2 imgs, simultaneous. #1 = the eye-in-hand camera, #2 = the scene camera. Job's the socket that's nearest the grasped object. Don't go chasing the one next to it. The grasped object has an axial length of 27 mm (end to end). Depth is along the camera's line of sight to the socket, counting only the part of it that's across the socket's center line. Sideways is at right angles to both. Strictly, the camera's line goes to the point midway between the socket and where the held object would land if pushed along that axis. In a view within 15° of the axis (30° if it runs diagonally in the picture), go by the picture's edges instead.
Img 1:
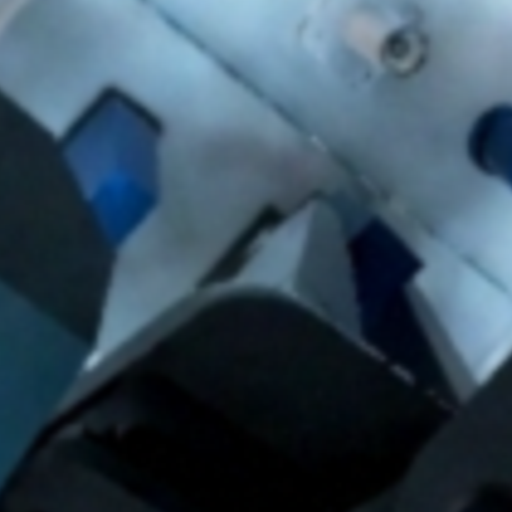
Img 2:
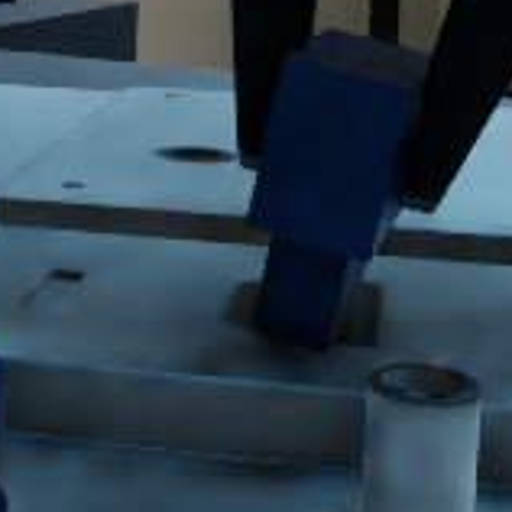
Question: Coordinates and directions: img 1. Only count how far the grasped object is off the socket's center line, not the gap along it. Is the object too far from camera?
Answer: No
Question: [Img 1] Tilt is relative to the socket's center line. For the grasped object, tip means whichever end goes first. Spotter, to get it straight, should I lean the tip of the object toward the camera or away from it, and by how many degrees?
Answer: Toward the camera, 11°
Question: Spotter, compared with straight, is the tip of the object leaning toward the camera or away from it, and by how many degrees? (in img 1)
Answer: Away from the camera, 11°
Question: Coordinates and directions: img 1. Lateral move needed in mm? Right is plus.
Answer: -9.8 mm
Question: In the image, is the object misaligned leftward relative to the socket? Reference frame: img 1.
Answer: No
